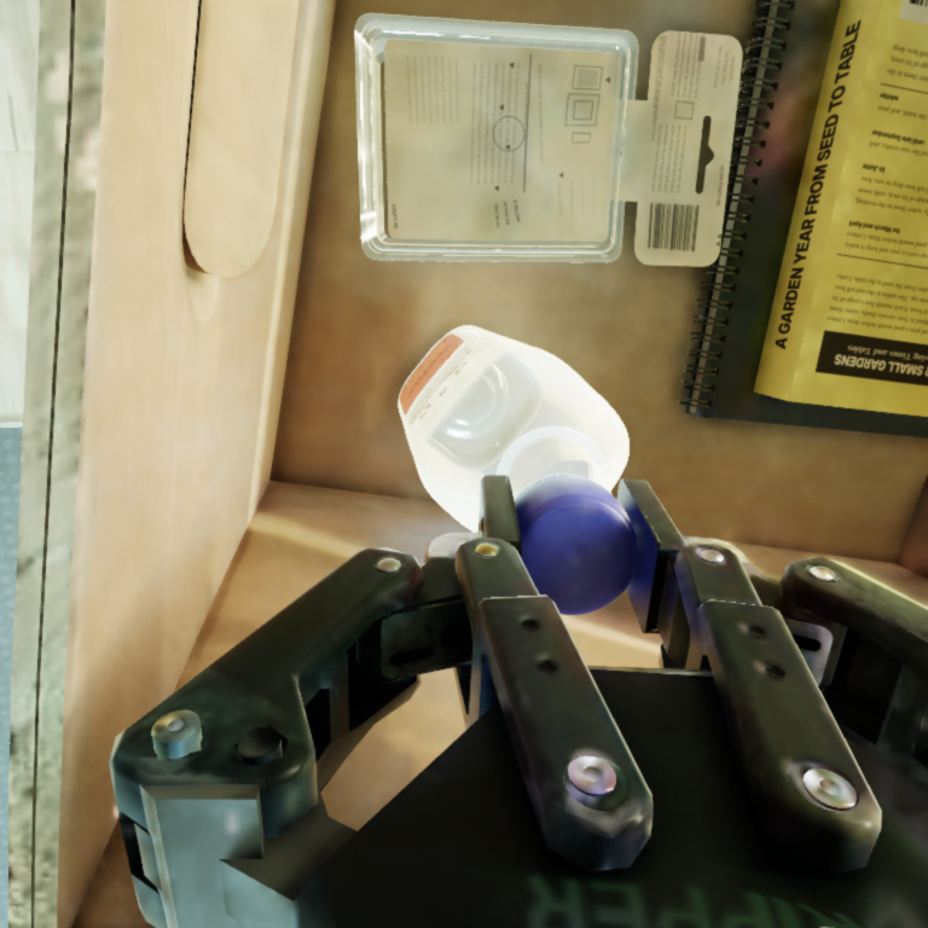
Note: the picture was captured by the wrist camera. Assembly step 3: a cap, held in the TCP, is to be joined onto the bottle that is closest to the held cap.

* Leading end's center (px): (561, 528)
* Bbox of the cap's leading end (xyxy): [503, 472, 618, 582]
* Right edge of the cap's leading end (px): (618, 527)
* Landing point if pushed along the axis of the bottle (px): (552, 517)
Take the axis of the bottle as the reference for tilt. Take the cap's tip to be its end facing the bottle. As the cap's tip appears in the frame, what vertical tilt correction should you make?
Tip tilted up
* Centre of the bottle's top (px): (570, 501)
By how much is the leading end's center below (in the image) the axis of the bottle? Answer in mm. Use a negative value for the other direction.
+4.2
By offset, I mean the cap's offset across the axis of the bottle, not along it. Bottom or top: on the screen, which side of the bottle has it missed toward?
bottom
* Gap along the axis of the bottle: 7.8 mm
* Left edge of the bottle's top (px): (528, 504)
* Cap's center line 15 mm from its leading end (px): (570, 548)
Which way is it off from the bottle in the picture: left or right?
Left
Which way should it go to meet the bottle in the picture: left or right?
Right
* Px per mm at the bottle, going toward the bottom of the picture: 3.6
